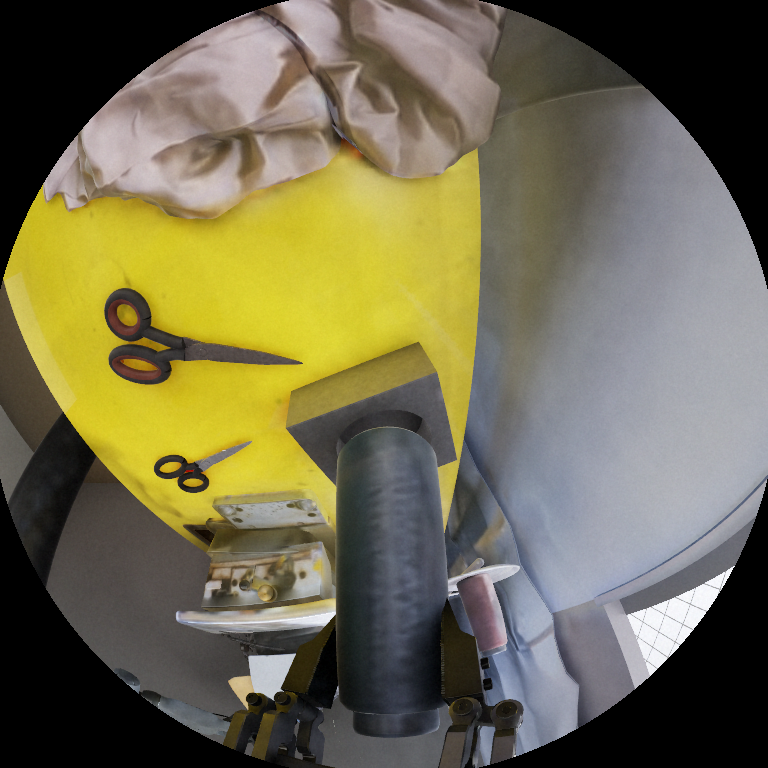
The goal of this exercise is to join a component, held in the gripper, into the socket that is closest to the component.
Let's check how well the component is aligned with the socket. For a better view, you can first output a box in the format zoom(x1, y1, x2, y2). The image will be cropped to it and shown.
zoom(140, 310, 550, 720)
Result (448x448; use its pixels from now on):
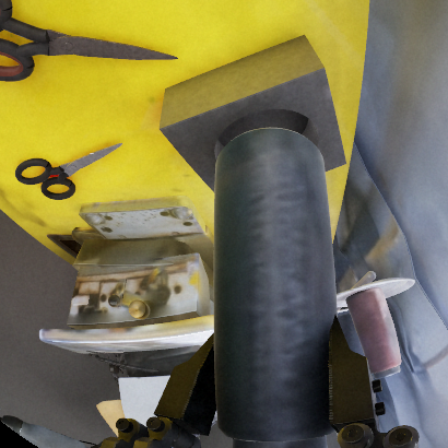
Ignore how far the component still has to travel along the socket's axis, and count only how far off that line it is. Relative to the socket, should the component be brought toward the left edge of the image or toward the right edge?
It should be brought toward the right edge.
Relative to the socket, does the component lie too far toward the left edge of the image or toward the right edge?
It lies too far toward the left edge.
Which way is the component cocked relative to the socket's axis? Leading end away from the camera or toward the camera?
Away
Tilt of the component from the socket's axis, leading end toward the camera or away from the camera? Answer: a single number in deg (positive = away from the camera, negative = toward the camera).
+9
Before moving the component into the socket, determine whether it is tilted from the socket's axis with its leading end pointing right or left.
Right
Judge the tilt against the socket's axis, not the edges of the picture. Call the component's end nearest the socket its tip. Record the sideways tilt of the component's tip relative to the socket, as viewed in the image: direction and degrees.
Right, 8°
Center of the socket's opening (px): (267, 149)
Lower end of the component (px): (270, 166)
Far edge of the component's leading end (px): (276, 198)
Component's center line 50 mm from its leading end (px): (272, 226)
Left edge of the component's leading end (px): (220, 172)
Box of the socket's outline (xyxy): [214, 109, 318, 180]
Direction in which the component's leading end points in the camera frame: [-0.01, -0.47, 0.88]
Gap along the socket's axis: 1.61 cm
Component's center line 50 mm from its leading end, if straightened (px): (285, 231)
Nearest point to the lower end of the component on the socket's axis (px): (272, 166)
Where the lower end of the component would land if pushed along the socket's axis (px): (266, 149)
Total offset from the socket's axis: 0.14 cm
